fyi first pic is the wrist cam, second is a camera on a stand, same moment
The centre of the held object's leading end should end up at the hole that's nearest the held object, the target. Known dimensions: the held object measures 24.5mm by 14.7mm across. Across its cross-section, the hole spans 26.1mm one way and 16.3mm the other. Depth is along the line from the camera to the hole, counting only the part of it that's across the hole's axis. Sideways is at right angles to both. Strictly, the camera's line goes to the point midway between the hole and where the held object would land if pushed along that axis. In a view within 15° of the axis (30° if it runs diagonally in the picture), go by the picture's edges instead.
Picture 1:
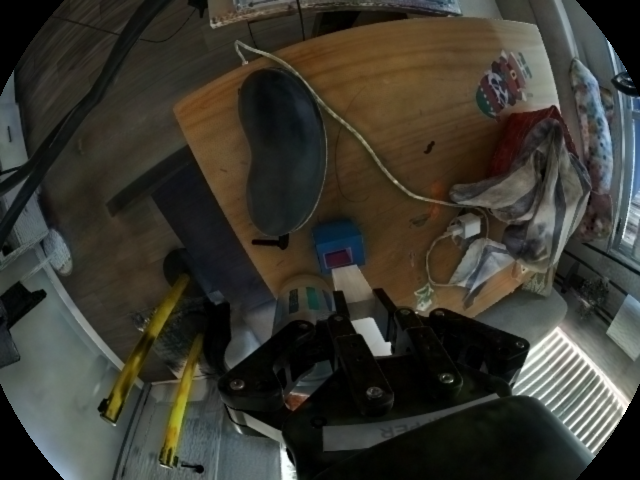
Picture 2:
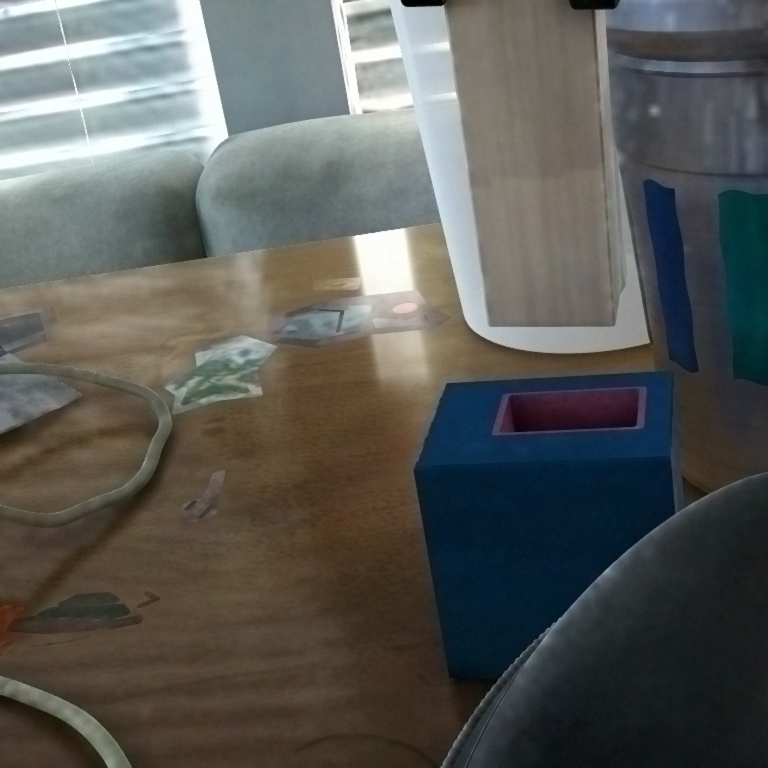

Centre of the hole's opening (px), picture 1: (338, 258)
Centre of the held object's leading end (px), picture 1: (344, 273)
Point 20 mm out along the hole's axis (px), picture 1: (342, 267)
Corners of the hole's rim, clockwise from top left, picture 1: (324, 254), (349, 248), (351, 262), (327, 267)
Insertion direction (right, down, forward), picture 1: [-0.12, -0.39, 0.91]
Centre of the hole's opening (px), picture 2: (570, 410)
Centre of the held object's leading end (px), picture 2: (555, 305)
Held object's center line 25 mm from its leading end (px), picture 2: (544, 194)
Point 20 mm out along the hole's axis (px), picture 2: (559, 316)
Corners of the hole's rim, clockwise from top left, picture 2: (509, 395), (639, 388), (636, 426), (499, 433)
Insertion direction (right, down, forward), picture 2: [0.16, 0.90, 0.41]
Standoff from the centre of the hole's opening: 19 mm
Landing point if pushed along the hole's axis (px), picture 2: (565, 393)
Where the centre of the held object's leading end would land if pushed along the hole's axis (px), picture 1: (340, 264)
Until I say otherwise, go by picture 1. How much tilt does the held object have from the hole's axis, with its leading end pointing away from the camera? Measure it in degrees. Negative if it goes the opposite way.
12
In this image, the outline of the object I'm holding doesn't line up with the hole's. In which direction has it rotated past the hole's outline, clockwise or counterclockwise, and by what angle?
Clockwise, 3°.
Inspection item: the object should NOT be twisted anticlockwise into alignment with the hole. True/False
False
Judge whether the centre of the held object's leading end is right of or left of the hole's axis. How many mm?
0 mm
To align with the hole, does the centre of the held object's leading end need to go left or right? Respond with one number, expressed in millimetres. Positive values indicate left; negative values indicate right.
0
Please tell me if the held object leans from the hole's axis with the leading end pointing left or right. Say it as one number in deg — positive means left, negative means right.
0
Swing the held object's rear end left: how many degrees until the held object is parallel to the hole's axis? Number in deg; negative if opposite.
0
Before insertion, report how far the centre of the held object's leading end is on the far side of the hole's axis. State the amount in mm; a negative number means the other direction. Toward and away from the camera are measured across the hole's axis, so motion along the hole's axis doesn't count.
8
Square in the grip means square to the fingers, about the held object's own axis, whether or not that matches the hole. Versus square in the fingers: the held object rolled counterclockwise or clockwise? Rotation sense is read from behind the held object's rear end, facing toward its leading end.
Counterclockwise
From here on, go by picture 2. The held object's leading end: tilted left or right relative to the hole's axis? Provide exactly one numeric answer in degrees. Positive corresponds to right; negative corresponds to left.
-1
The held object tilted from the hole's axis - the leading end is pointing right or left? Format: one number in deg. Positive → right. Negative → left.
-1
